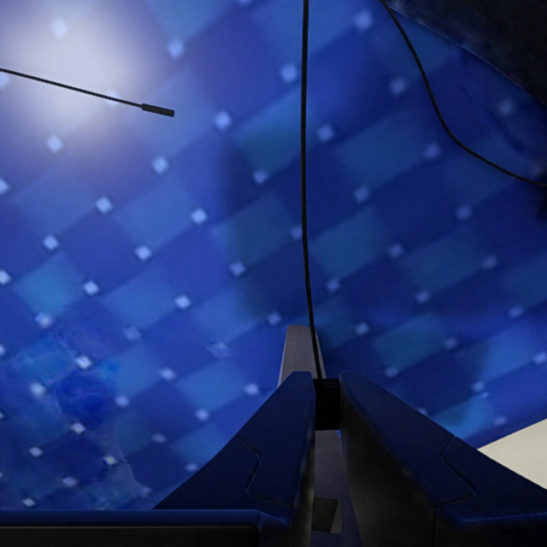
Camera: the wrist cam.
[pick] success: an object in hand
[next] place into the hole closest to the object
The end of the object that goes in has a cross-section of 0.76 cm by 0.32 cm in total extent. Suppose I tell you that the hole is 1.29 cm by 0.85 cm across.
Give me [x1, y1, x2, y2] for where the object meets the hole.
[150, 240, 450, 540]
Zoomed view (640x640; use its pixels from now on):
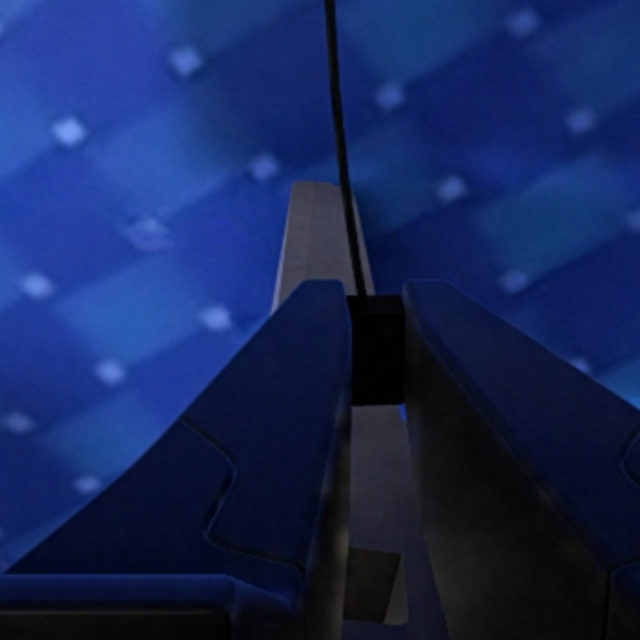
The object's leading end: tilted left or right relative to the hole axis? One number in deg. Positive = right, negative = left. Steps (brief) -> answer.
Leading end at (372, 398)
30 mm back along its center line: (377, 123)
If it were straight, that would be at (431, 139)
The difference has a component of 56.3 px left
At about 11.16 px/mm, that's 56.3 / 11.16 = 5.0 mm
Its rear end leans asin(5.0 / 30) = 10° that way, so its leading end points right
Final answer: +10
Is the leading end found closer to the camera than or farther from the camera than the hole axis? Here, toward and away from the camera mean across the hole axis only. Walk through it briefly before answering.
Leading end at (372, 398), hole at (342, 581)
Gap along the axis ≈ 16.0 mm
Pushed straight in, it lands at (345, 512)
Its miss has a component of 66.6 px farther from the camera
Scale that way ≈ 7.72 px/mm
Offset = 66.6 / 7.72 = 8.6 mm
Final answer: farther
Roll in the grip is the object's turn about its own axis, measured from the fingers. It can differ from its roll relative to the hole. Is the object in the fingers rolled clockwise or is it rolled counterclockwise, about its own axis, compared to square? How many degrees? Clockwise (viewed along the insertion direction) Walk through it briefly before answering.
Across its leading end, its midline runs from (337, 399) to (406, 397)
Square in the fingers, that would run from (337, 398) to (406, 398)
So it's rolled about 2° counterclockwise
Final answer: 2° counterclockwise
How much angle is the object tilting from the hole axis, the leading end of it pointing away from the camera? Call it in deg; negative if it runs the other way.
-3
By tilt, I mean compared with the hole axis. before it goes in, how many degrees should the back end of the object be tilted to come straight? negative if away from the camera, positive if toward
+3°
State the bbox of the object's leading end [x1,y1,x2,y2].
[336, 387, 408, 409]
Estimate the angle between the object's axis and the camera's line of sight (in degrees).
53
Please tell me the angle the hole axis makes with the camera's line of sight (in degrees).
41
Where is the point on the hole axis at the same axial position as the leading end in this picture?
(370, 462)
